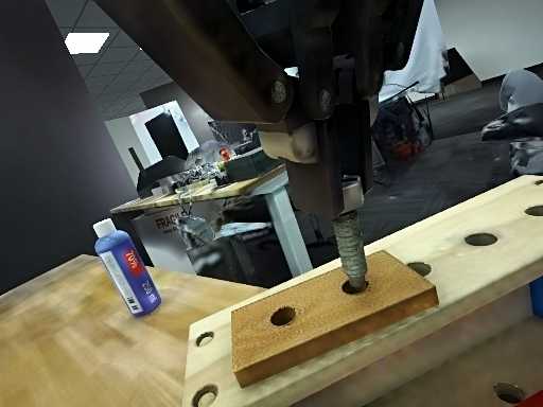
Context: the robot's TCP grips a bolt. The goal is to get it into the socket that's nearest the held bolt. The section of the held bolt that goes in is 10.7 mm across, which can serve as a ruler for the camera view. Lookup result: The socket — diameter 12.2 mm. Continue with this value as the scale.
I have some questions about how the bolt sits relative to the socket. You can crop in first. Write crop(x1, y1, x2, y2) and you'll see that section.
crop(290, 200, 420, 330)
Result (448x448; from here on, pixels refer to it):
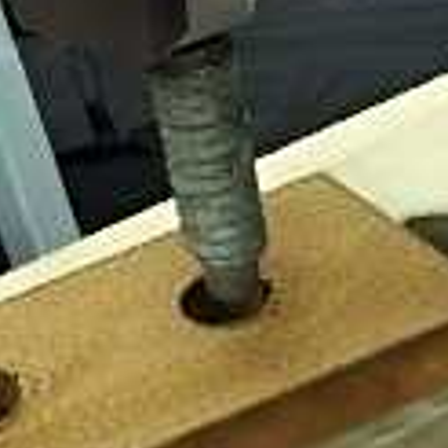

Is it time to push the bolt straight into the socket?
Not yet. Swing the bolt's upper end 5° left and 5° away from the camera, pivoting on its lower end. Shift the bolt 1.7 mm left and 0.8 mm away from the camera. Then guide it straight in.

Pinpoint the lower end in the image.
(234, 286)

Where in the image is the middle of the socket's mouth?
(223, 295)

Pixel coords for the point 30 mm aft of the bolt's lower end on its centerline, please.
(196, 93)

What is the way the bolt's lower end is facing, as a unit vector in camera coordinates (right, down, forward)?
[0.27, 0.90, 0.35]

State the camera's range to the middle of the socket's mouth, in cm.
14.7 cm

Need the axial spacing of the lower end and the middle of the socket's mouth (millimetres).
1.5 mm

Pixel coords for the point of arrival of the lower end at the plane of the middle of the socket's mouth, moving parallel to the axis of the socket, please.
(237, 296)

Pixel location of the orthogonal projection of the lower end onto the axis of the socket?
(220, 286)
